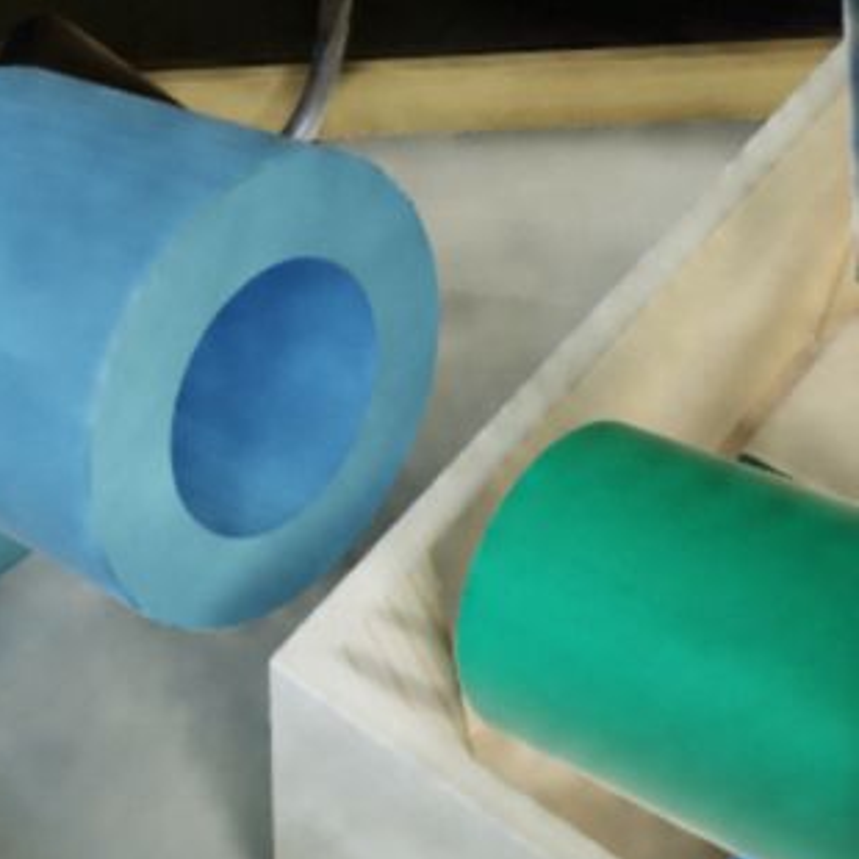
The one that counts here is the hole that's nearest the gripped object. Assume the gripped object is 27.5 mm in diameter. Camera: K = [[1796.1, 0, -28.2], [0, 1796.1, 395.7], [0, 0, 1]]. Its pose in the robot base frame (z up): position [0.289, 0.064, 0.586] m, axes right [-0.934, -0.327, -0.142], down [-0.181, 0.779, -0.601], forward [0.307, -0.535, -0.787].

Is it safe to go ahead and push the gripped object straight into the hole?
Not yet. Shift the gripped object 4.5 mm toward the top of the picture and 5.3 mm away from the viewer. Then slide it straight in.
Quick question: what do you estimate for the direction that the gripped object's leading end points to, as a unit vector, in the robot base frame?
[0.85, -0.42, -0.32]
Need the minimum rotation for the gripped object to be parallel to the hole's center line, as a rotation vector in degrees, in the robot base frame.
[-1, -1, 0]
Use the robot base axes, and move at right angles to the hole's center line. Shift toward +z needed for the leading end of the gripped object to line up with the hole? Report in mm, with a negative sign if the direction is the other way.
-1.8
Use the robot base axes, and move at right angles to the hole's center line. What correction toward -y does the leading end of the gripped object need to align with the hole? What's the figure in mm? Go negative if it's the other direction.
5.7
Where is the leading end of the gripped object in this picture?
(557, 575)
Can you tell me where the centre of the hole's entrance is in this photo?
(278, 400)
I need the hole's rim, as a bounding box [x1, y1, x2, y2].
[170, 256, 376, 538]
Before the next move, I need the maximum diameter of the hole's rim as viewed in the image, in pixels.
297 px
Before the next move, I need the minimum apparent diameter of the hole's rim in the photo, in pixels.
184 px
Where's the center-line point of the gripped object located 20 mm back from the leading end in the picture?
(785, 673)
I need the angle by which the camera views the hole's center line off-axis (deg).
52°
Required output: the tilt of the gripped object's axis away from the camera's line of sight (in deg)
61°
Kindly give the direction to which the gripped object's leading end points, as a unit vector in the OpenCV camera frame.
[-0.61, -0.29, 0.73]
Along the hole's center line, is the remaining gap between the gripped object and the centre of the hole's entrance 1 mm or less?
No
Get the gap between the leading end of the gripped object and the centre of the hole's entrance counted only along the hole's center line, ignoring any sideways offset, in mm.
38.0 mm
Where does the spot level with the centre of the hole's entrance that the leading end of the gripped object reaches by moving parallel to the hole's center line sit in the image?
(229, 428)
